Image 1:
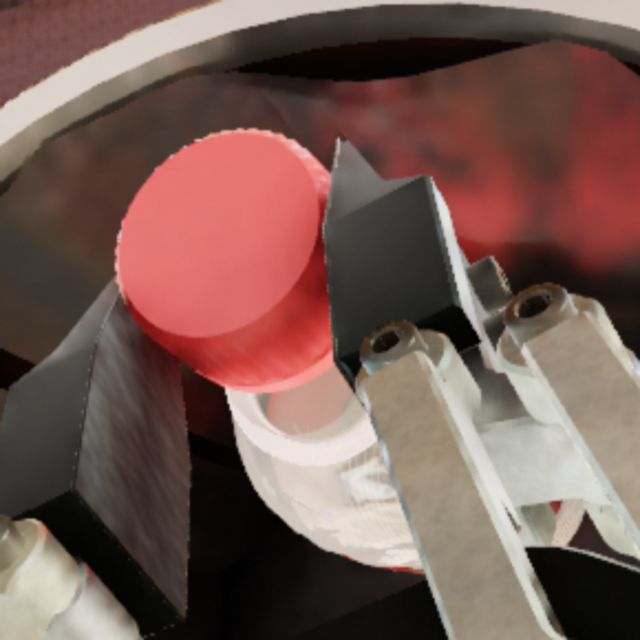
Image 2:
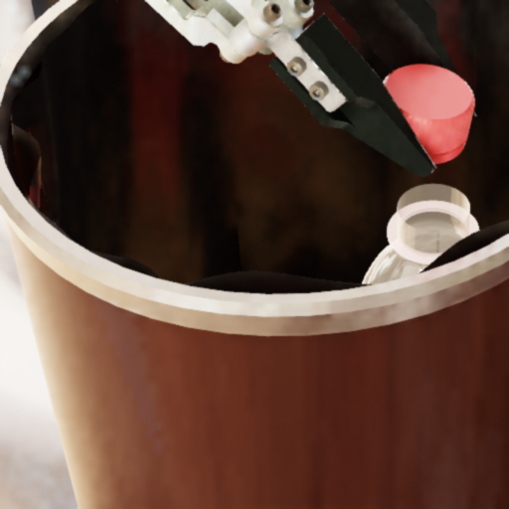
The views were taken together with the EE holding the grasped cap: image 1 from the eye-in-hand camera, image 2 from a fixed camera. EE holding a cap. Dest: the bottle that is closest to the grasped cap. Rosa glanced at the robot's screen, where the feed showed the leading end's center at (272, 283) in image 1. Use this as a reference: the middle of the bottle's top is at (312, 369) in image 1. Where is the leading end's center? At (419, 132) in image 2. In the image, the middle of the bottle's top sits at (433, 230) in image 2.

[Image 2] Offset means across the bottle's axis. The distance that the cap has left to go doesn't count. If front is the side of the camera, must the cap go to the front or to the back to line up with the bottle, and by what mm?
To the back, 7.9 mm.

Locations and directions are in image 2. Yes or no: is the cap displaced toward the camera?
Yes

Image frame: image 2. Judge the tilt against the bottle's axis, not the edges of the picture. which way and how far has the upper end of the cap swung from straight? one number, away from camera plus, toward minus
-2°

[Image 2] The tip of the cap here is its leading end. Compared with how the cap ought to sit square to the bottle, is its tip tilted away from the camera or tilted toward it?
Away from the camera

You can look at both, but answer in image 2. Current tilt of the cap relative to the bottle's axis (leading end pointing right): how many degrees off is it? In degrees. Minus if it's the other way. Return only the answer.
-9

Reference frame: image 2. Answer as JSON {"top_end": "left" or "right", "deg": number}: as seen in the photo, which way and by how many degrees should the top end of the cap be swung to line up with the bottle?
{"top_end": "left", "deg": 9}
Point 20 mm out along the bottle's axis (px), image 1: (276, 346)
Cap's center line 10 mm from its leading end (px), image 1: (241, 255)
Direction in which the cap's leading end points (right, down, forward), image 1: [0.42, 0.39, 0.82]
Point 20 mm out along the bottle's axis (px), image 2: (434, 186)
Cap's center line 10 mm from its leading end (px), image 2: (424, 109)
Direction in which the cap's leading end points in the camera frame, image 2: [-0.09, 0.69, 0.72]
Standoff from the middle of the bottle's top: 0.0496 m
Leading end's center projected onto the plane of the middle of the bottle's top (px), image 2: (417, 245)
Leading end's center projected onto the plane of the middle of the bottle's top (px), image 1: (365, 354)
